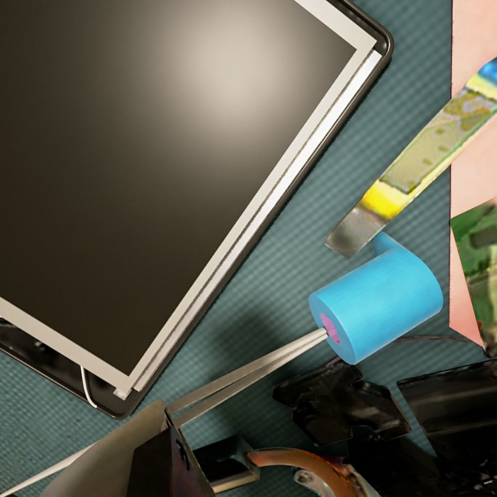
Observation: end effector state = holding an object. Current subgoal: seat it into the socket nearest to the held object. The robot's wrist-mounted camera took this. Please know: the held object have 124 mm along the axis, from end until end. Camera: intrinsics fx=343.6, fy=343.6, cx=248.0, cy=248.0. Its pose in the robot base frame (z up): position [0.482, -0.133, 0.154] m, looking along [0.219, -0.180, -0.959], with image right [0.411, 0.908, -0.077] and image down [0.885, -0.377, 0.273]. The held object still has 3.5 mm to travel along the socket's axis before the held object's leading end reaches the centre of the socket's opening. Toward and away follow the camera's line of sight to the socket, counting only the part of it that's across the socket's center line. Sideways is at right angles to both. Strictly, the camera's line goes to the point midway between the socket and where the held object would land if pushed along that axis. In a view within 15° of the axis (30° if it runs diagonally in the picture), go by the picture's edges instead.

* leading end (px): x=325, y=332
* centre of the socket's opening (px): x=330, y=329
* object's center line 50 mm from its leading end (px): x=193, y=405
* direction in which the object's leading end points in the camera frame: [0.89, -0.43, 0.18]
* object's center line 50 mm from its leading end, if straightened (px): x=194, y=409
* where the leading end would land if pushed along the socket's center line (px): x=333, y=327
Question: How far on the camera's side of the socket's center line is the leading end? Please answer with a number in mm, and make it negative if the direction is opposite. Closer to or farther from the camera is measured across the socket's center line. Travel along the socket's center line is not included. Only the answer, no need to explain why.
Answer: 4.8
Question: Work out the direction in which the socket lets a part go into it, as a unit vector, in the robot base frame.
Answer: [0.00, 0.93, -0.36]
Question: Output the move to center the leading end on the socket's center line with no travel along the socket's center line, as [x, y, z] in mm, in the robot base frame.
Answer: [2.5, -1.5, -3.8]
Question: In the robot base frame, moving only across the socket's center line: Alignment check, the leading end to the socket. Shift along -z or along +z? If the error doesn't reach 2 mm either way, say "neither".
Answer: -z
